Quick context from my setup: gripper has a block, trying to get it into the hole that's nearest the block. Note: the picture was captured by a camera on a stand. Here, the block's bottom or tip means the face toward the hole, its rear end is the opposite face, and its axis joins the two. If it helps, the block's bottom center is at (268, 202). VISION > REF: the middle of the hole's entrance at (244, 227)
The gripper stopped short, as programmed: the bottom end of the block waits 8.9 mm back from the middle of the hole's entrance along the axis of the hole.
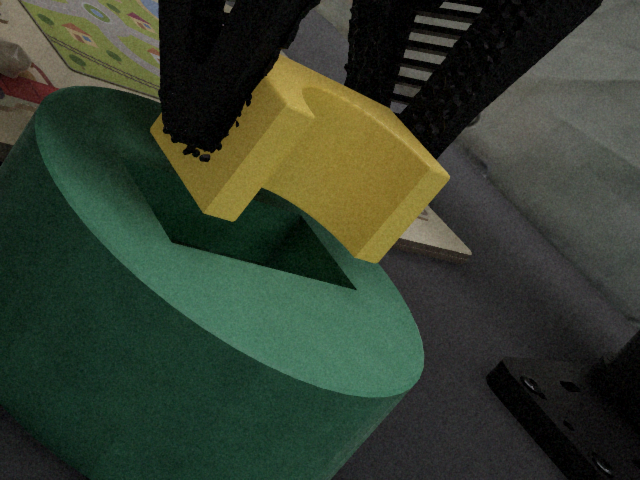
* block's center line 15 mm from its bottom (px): (308, 152)
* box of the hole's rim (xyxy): [119, 156, 357, 290]
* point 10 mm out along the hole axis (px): (269, 194)
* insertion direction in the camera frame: [-0.59, 0.74, 0.32]
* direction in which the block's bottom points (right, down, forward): [-0.60, 0.73, 0.32]
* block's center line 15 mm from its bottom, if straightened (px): (306, 151)
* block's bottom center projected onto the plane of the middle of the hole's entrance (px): (246, 231)

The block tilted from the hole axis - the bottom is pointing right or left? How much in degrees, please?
1° left

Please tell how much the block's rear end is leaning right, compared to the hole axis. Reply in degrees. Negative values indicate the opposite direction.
1

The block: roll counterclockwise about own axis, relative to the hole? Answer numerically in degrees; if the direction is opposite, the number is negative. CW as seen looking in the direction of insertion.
1

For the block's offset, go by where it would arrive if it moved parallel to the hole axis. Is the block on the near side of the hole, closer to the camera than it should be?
Yes

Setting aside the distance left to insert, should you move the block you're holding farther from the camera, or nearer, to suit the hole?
Farther
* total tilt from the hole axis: 1°
